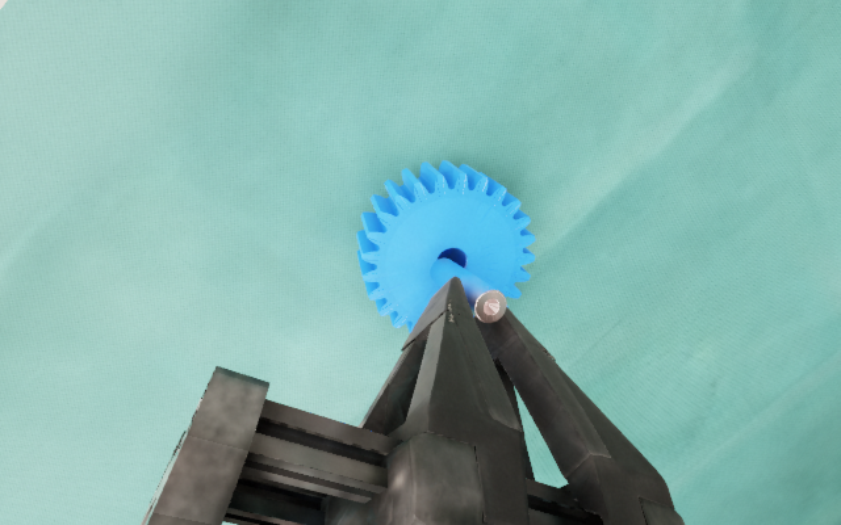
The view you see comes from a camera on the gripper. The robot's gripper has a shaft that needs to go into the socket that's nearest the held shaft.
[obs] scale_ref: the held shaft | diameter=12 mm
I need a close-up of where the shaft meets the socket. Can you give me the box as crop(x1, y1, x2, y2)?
crop(350, 180, 490, 320)
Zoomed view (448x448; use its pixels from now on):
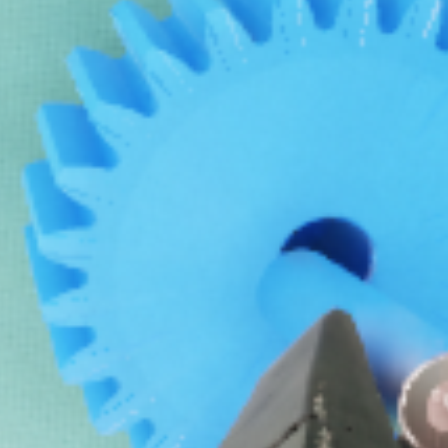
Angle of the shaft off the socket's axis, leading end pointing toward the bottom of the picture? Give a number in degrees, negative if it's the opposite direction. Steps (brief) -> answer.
Leading end at (297, 291)
30 mm back along its center line: (380, 352)
If it were straight, that would be at (359, 390)
The difference has a component of 34.5 px toward the top of the picture
At about 7.54 px/mm, that's 34.5 / 7.54 = 4.6 mm
Its tail end leans asin(4.6 / 30) = 9° that way, so its leading end points toward the bottom of the picture
Answer: +9
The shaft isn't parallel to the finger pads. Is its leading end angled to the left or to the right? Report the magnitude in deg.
2 deg left
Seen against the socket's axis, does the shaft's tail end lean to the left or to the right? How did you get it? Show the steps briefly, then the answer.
Leading end at (297, 291)
30 mm back along its center line: (380, 352)
If it were straight, that would be at (359, 390)
The difference has a component of 20.4 px to the right
At about 8.13 px/mm, that's 20.4 / 8.13 = 2.5 mm
Its tail end leans asin(2.5 / 30) = 5° that way, so its leading end points to the left
Answer: right
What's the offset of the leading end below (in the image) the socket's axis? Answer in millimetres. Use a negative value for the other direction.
+0.9
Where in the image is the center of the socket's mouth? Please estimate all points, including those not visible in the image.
(326, 264)
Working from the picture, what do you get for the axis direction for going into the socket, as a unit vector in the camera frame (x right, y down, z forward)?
[-0.21, -0.38, 0.90]
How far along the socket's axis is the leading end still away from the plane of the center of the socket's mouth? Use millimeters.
6.2 mm
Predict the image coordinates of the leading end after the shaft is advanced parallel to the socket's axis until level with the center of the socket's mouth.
(286, 273)
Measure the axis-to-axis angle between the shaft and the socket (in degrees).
10
